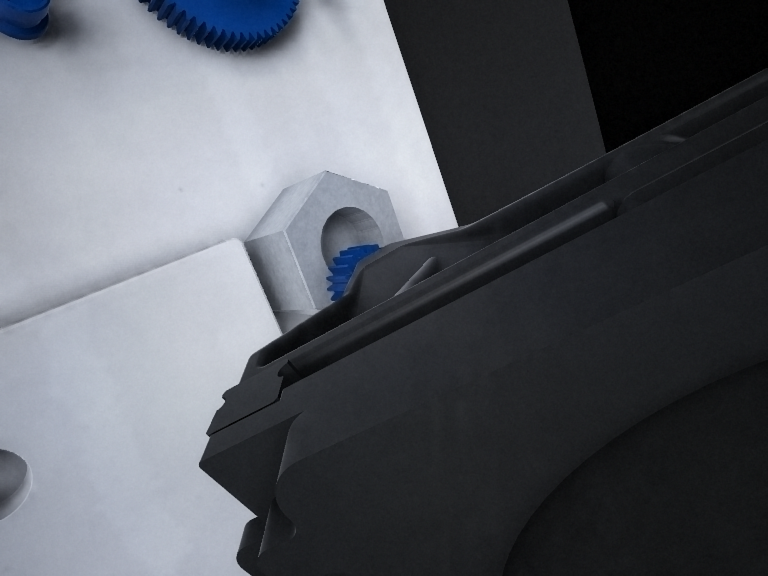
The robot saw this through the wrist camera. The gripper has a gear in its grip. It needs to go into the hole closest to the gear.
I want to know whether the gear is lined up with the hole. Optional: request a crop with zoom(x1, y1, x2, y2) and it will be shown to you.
zoom(200, 200, 480, 480)
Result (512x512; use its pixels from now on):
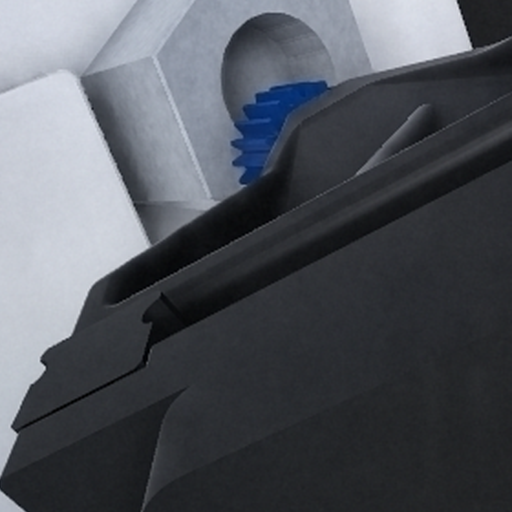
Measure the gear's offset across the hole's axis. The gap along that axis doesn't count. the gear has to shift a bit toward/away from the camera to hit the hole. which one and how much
away, 3.1 mm
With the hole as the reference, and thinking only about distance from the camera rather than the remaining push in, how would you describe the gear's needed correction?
Further from the camera
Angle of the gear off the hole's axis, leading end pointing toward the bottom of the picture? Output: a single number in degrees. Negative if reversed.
-2
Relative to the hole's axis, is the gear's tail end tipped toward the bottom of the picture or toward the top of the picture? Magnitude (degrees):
2° down
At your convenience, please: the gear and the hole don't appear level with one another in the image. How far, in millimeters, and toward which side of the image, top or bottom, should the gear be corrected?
Toward the top, 11.5 mm
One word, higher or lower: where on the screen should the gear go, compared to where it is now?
higher
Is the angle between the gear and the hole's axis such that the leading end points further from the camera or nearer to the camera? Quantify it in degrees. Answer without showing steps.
1° further
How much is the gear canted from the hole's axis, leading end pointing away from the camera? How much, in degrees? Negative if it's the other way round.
+1
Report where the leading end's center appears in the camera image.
(284, 148)
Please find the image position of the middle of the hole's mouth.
(281, 83)
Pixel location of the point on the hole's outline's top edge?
(270, 12)
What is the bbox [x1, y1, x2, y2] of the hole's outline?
[220, 12, 336, 154]
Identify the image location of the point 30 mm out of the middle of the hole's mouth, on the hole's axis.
(395, 59)
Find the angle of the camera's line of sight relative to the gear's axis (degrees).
35
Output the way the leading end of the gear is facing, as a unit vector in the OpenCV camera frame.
[-0.62, 0.02, 0.79]
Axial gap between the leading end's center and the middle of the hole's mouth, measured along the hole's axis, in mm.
1.9 mm
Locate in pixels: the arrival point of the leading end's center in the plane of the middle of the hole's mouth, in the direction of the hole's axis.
(278, 149)
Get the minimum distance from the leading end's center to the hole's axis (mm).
11.9
